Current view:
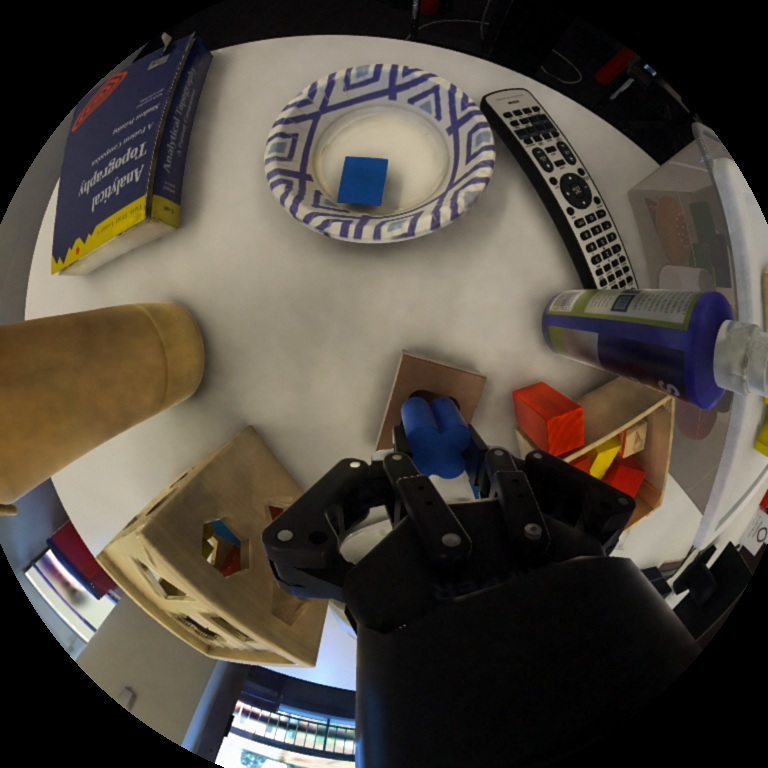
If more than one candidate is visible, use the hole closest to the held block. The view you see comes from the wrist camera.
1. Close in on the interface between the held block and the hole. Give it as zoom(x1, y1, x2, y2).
zoom(360, 360, 500, 500)
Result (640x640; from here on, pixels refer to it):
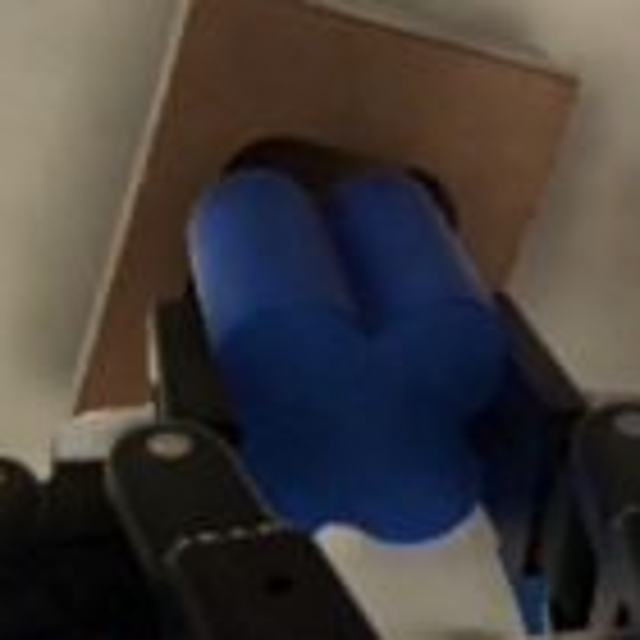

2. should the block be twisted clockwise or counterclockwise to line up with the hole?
clockwise

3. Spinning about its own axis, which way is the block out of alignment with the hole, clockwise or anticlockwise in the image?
It's out anticlockwise.

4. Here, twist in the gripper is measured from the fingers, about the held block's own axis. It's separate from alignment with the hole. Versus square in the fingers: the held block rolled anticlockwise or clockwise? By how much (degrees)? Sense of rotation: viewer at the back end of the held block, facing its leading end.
1° clockwise

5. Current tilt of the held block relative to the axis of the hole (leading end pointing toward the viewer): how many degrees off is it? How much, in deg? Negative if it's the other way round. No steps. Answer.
+6

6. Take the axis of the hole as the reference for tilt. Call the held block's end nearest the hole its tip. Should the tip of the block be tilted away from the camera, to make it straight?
Yes

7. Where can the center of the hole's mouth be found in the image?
(320, 269)

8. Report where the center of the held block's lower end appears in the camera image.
(308, 282)

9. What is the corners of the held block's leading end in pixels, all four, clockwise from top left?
(191, 166), (444, 168), (413, 386), (178, 388)

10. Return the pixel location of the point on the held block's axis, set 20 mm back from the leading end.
(331, 352)

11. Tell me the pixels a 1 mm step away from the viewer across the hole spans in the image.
6.1

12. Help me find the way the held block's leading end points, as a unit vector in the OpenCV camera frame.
[-0.02, -0.35, 0.94]

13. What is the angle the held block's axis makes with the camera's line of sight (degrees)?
29

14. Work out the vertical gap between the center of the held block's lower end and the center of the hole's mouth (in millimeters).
4.5

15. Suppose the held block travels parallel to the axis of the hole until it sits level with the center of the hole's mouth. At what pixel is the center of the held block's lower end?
(305, 271)

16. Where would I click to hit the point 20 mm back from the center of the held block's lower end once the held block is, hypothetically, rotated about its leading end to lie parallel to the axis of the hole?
(324, 341)

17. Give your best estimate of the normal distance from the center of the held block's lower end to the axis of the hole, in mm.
2.2
